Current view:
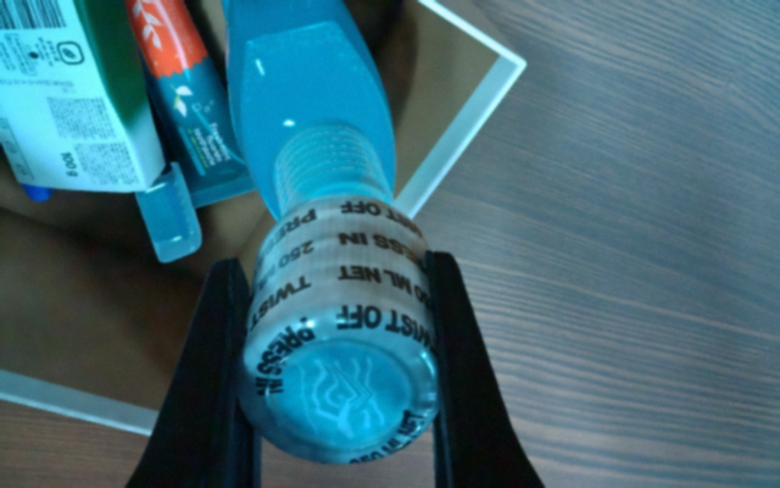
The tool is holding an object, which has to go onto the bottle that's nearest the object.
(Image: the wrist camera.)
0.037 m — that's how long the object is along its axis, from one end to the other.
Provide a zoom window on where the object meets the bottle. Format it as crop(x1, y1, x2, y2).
crop(100, 40, 530, 470)
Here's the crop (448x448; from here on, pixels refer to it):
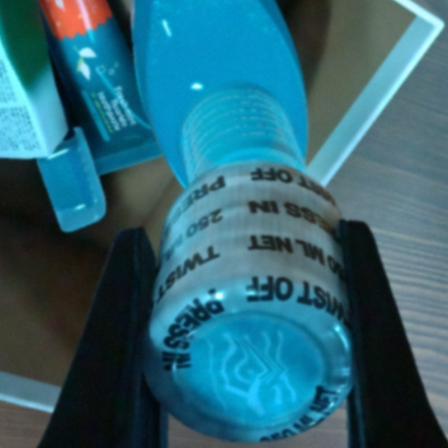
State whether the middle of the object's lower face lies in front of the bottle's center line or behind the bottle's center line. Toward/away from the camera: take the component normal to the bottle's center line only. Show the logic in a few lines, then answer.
Leading end at [255, 231], bottle at [253, 197]
Gap along the axis ≈ 17.2 mm
Pushed straight on, it lands at [241, 179]
Its miss has a component of 20.8 px toward the viewer
Scale that way ≈ 4.08 px/mm
Offset = 20.8 / 4.08 = 5.1 mm
=> In front
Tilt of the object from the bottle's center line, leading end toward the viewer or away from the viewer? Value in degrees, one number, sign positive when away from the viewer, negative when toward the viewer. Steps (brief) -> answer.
Leading end at [255, 231]
30 mm back along its center line: [251, 342]
If it were straight, that would be at [286, 350]
The difference has a component of 15.3 px toward the viewer
At about 4.63 px/mm, that's 15.3 / 4.63 = 3.3 mm
Its back end leans asin(3.3 / 30) = 6° that way, so its leading end points away from the viewer
=> 6
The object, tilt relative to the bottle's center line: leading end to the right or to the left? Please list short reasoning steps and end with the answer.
Leading end at [255, 231]
30 mm back along its center line: [251, 342]
If it were straight, that would be at [286, 350]
The difference has a component of 31.6 px to the left
At about 6.68 px/mm, that's 31.6 / 6.68 = 4.7 mm
Its back end leans asin(4.7 / 30) = 9° that way, so its leading end points to the right
=> Right
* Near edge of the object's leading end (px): [236, 155]
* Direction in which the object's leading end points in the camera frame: [-0.03, -0.53, 0.85]
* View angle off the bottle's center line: 36°
